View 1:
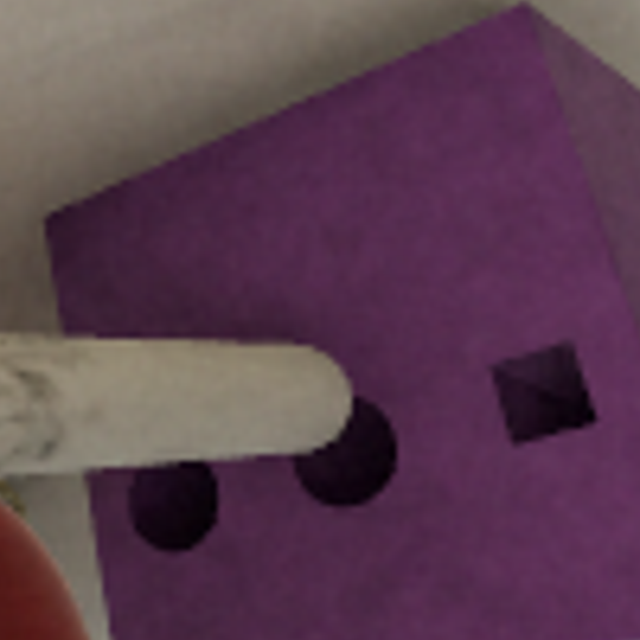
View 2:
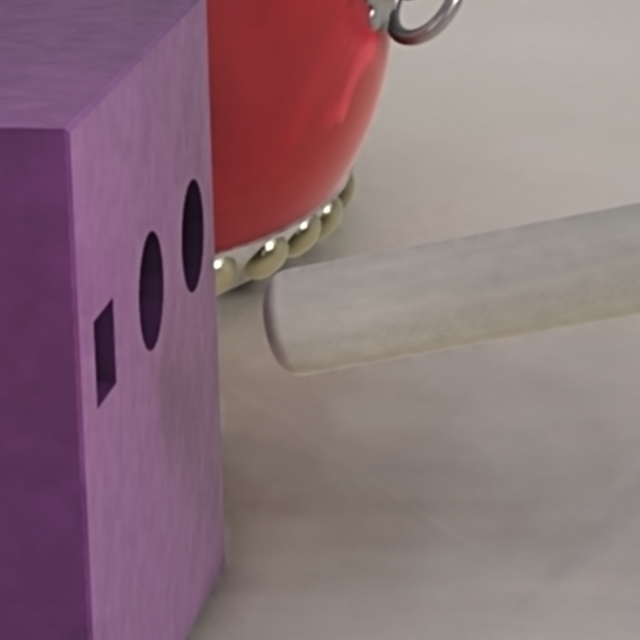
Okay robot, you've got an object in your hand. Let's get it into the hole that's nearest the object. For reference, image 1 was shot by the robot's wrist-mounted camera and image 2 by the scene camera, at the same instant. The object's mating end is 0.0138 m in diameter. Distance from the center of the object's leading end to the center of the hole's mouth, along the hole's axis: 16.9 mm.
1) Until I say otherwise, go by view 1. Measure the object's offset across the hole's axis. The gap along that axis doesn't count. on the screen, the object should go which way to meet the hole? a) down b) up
a

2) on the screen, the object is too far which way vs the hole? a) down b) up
b
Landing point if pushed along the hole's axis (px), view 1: (370, 420)
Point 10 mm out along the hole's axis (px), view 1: (305, 438)

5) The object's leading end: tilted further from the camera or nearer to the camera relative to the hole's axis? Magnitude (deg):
9.3° further

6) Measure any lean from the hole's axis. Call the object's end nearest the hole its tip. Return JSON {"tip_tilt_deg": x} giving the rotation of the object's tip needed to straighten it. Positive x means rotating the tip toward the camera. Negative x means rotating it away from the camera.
{"tip_tilt_deg": 9.3}
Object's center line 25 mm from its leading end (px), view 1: (219, 399)
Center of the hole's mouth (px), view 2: (151, 291)
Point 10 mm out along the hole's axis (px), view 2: (227, 292)

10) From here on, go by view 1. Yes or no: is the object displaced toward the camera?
Yes

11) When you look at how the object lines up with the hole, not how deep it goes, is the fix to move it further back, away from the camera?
Yes
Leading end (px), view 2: (273, 326)
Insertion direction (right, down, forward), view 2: [-0.99, -0.02, 0.16]
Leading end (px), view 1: (306, 397)
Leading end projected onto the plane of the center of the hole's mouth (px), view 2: (144, 323)
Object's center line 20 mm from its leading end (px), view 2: (423, 298)
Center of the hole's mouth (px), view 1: (343, 450)

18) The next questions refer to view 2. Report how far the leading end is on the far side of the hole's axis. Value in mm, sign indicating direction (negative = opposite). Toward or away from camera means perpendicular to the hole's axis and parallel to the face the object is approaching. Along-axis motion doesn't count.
-4

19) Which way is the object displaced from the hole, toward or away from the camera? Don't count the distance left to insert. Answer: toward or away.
toward
